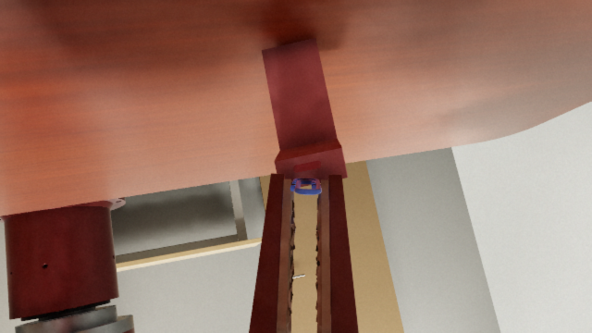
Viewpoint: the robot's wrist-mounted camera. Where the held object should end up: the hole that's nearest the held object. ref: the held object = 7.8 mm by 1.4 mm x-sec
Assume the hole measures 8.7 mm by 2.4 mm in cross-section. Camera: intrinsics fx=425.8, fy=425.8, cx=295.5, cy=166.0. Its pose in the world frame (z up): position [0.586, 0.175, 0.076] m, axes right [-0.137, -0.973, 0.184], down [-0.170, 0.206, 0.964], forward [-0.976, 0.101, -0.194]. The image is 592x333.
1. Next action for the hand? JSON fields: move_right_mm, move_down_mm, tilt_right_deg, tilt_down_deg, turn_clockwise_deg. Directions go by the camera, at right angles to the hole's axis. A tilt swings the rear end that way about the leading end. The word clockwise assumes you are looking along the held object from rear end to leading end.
{"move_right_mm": 0.2, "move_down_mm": -3.5, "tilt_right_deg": 0, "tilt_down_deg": 6, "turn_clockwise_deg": -13}

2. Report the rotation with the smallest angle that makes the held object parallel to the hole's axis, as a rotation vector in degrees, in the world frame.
[-1, -6, 1]

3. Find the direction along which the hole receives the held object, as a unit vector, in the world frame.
[-0.94, 0.03, -0.35]

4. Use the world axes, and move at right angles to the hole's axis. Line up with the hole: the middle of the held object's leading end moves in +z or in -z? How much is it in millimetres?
-z, 3.1 mm

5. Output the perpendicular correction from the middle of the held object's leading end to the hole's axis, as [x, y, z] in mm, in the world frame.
[1.2, -0.9, -3.1]

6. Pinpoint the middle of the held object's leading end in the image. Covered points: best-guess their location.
(306, 180)

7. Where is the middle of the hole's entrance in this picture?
(307, 166)

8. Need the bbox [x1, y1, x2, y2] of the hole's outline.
[293, 160, 321, 172]

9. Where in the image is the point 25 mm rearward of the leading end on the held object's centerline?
(305, 190)

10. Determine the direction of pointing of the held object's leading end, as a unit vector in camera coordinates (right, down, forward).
[0.03, -0.07, 1.00]

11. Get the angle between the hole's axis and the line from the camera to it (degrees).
10°

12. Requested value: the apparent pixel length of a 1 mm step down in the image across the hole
3.2

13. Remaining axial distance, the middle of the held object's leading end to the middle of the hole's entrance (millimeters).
Can't tell exactly when looking along the axis: roughly 0 to 14 mm. A look from the side would help.

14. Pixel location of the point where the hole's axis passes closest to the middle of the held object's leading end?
(307, 168)

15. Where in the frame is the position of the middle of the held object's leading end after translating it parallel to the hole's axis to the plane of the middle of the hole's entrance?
(306, 177)

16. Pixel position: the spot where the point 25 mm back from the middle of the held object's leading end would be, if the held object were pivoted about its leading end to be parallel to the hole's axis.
(305, 201)
